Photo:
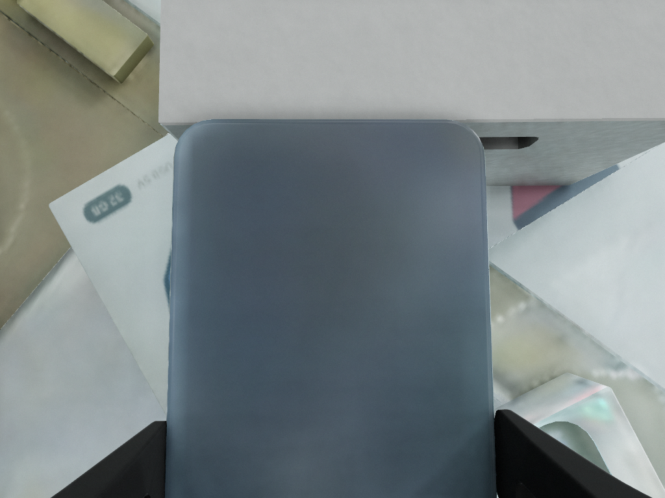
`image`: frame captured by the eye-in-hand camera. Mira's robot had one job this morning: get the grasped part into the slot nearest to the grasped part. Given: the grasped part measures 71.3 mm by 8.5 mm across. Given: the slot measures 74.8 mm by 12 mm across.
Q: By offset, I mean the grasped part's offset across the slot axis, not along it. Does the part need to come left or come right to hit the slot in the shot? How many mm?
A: Right, 18 mm

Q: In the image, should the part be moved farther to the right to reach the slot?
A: Yes

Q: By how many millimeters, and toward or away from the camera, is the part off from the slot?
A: 24 mm toward the camera.

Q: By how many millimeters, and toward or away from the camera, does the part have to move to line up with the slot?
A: 24 mm away from the camera.
